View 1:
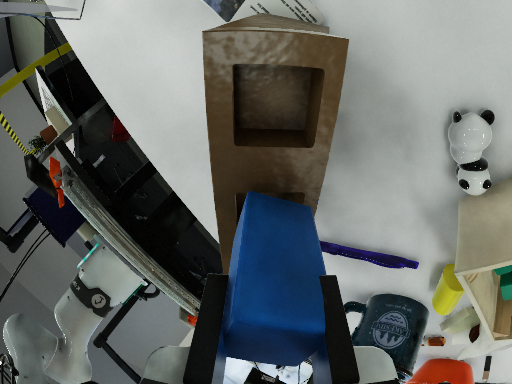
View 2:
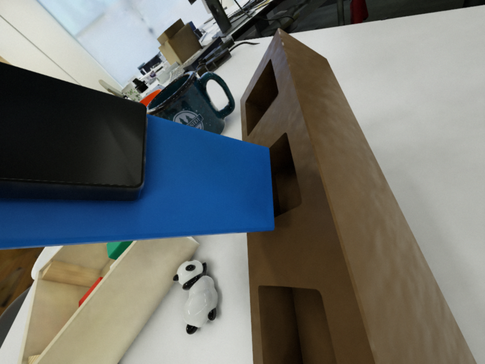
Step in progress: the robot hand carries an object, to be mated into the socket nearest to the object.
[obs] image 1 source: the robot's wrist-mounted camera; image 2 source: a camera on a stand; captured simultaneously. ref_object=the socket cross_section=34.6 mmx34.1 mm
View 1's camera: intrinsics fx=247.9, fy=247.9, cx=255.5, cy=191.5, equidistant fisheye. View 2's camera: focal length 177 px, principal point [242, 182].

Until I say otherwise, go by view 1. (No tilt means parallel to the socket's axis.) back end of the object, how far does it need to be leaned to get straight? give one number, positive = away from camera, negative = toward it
+8°
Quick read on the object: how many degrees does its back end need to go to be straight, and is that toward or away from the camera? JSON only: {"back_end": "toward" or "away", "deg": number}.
{"back_end": "away", "deg": 8}
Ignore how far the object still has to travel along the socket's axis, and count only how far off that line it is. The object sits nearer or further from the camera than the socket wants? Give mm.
Nearer, 7.5 mm.
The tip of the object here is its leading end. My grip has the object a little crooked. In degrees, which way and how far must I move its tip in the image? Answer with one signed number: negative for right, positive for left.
4°
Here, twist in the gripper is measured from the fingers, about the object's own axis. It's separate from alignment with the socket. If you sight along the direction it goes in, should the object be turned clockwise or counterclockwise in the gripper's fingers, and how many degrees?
Counterclockwise, 15 degrees
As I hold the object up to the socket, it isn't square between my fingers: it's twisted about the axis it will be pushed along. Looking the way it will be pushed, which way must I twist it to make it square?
Counterclockwise
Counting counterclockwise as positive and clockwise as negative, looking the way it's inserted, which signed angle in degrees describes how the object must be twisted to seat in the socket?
14°
